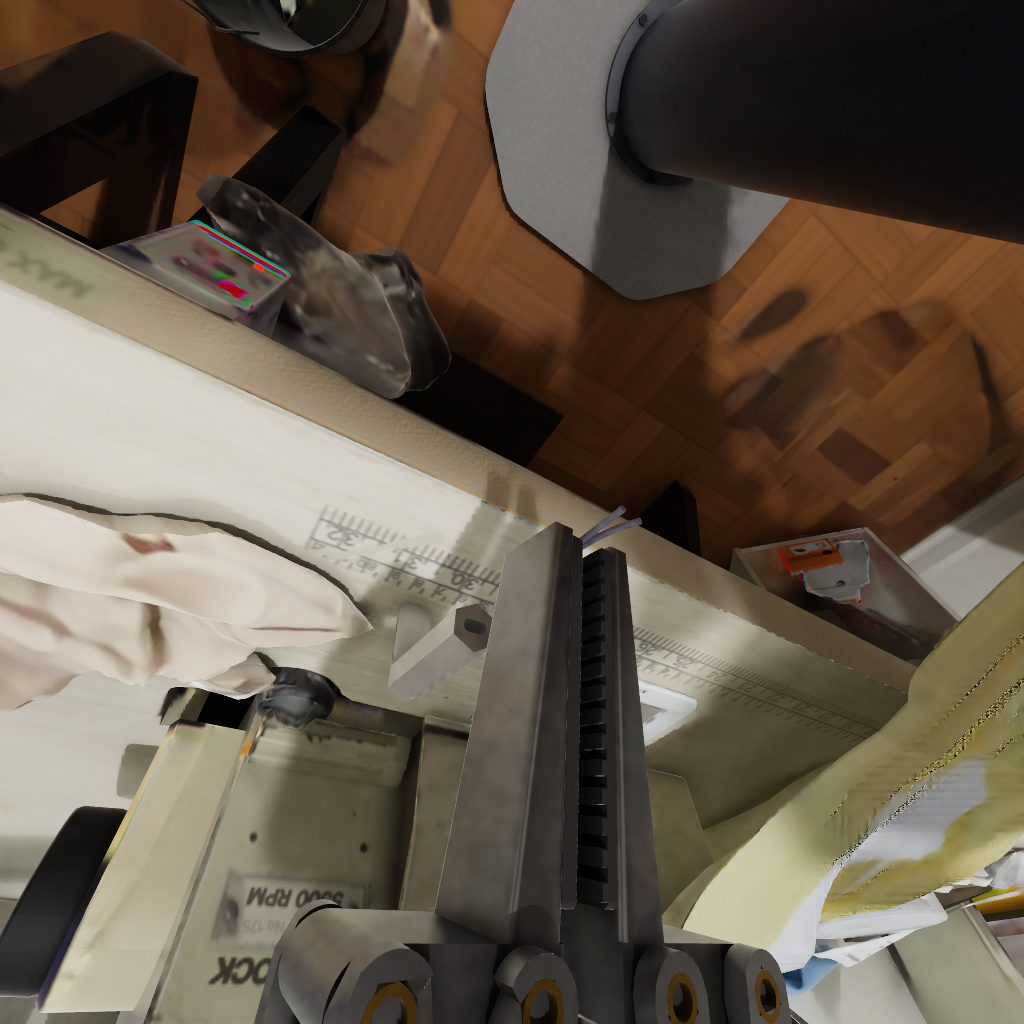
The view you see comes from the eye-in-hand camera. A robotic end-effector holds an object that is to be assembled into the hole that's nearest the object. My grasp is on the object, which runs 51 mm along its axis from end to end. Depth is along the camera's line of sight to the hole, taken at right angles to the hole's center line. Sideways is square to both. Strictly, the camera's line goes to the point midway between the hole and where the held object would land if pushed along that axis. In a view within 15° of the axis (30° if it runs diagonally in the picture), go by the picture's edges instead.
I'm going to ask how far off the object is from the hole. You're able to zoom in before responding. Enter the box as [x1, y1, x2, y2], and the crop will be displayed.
[420, 590, 520, 690]
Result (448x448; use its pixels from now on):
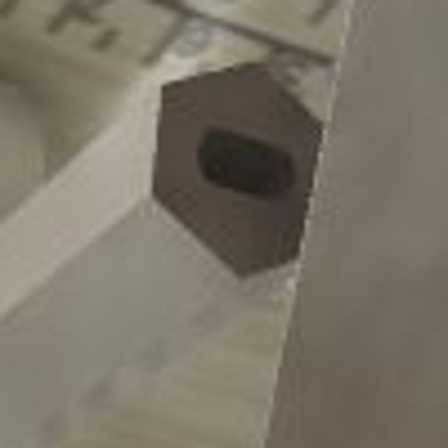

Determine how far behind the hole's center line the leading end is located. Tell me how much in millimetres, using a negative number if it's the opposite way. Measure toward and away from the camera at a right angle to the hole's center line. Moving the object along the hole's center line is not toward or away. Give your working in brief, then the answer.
Leading end at (343, 96), hole at (248, 165)
Gap along the axis ≈ 14.7 mm
Pushed straight in, it lands at (227, 186)
Its miss has a component of 29.0 px toward the viewer
Scale that way ≈ 12.5 px/mm
Offset = 29.0 / 12.5 = 2.3 mm
Answer: -2.3

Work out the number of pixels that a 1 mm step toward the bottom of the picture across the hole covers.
15.3

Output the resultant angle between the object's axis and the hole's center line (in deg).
1
